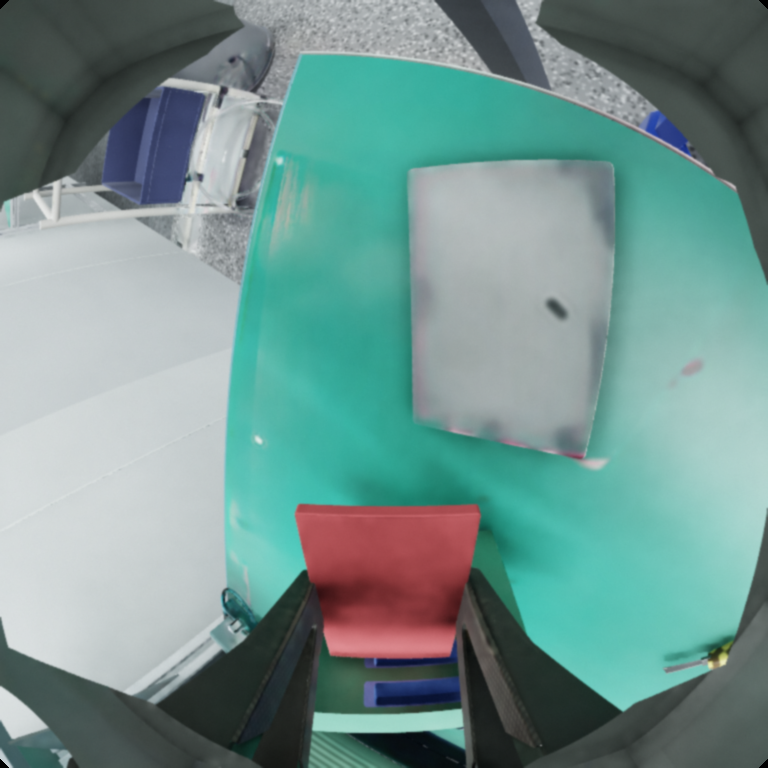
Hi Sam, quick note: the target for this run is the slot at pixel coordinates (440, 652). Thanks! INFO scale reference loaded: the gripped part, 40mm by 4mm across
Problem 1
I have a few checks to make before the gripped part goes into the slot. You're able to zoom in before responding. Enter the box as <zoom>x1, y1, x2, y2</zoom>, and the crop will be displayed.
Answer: <zoom>220, 378, 610, 768</zoom>
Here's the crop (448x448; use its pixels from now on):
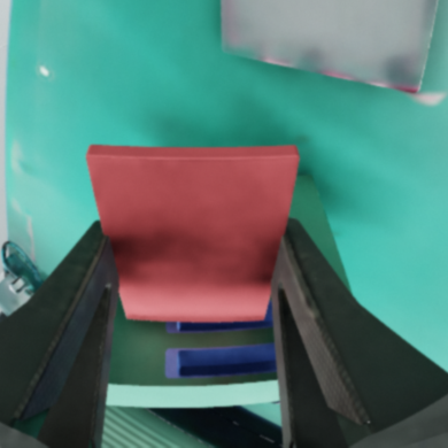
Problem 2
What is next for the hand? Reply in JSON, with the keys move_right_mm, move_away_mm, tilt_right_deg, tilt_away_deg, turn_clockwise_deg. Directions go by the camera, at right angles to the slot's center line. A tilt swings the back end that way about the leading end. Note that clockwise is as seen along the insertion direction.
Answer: {"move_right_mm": 16.8, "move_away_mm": 2.1, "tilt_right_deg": 0, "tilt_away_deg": 0, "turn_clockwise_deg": -3}
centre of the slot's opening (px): (253,315)
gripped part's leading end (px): (195,317)
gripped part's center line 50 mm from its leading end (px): (193,214)
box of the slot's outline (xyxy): [177, 295, 329, 331]
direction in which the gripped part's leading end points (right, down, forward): [0.02, 0.93, 0.37]
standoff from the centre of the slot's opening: 0.7 mm
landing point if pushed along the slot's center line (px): (195,318)
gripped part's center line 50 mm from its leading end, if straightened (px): (192,213)
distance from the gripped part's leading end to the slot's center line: 17.0 mm
